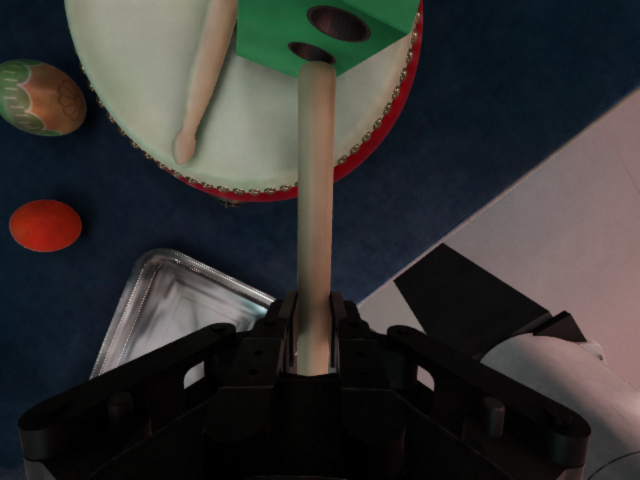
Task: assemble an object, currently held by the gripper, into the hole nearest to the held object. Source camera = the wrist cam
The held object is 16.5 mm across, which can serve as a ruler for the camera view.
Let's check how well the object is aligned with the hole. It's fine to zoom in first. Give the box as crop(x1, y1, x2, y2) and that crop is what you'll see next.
crop(220, 10, 400, 190)
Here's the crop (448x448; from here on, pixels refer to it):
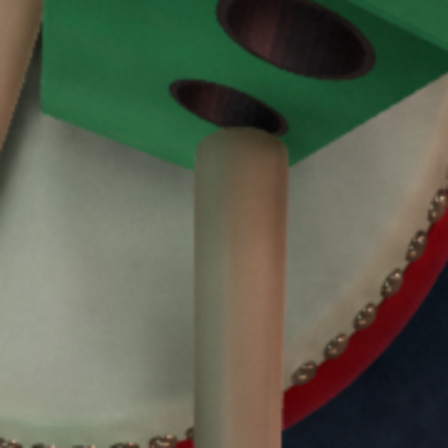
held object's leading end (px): [241, 137]
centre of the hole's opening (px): [229, 110]
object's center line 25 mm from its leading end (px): [239, 289]
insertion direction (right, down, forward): [0.27, -0.93, -0.24]
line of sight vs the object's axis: 72 deg
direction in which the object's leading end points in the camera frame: [0.02, -0.98, -0.21]
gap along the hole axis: 4.4 mm
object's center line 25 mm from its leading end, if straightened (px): [204, 284]
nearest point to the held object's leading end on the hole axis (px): [222, 137]
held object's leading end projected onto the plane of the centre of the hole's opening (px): [248, 109]
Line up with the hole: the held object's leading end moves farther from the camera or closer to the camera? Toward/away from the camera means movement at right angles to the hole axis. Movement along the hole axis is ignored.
farther
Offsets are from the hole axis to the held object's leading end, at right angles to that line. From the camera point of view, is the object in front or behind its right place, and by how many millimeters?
In front, 3.7 mm
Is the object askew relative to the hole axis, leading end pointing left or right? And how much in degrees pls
15 deg left
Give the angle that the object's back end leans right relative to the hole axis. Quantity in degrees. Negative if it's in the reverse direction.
15
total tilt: 15 deg
